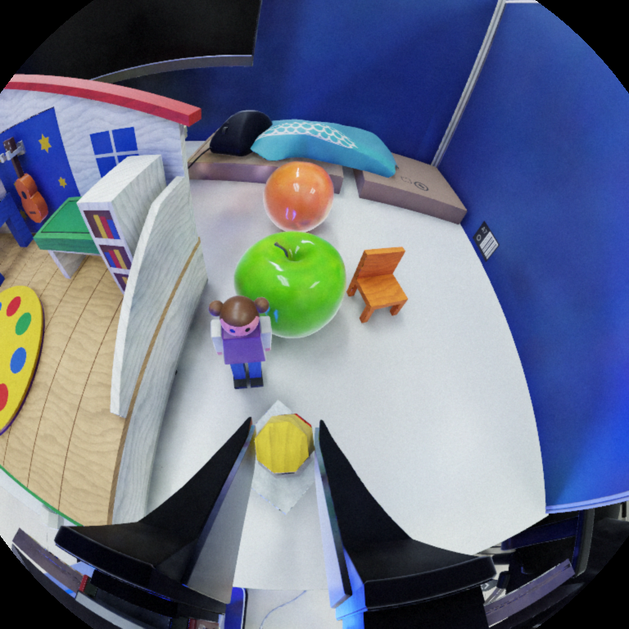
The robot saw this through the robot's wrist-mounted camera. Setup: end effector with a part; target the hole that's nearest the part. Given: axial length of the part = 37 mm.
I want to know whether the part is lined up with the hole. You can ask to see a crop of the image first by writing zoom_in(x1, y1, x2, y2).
zoom_in(240, 360, 360, 480)
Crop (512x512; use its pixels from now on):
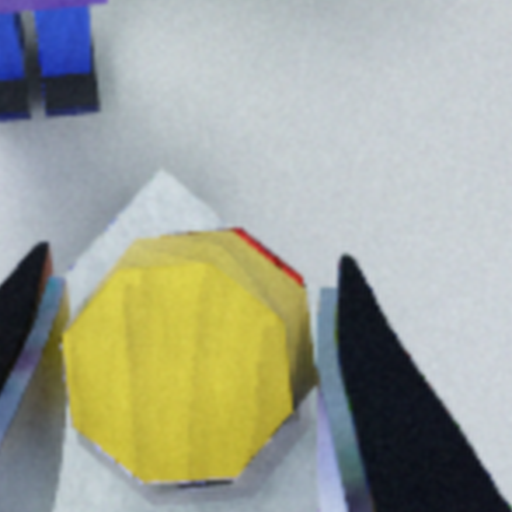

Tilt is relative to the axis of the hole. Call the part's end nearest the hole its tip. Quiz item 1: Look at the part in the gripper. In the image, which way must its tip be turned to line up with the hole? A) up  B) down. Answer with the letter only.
B

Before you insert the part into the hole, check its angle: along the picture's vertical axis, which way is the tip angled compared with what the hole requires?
Up

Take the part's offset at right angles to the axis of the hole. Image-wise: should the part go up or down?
Down

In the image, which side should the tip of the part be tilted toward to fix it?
Left

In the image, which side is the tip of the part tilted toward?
Right

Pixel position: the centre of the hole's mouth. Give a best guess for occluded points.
(190, 389)

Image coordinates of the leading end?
(212, 322)

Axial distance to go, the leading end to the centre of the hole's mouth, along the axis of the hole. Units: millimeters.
Hard to tell when looking along the axis: probably 9 to 25 mm. A look from the side would help.

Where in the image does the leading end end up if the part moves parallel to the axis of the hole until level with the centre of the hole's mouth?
(199, 341)

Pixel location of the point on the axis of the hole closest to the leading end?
(202, 378)
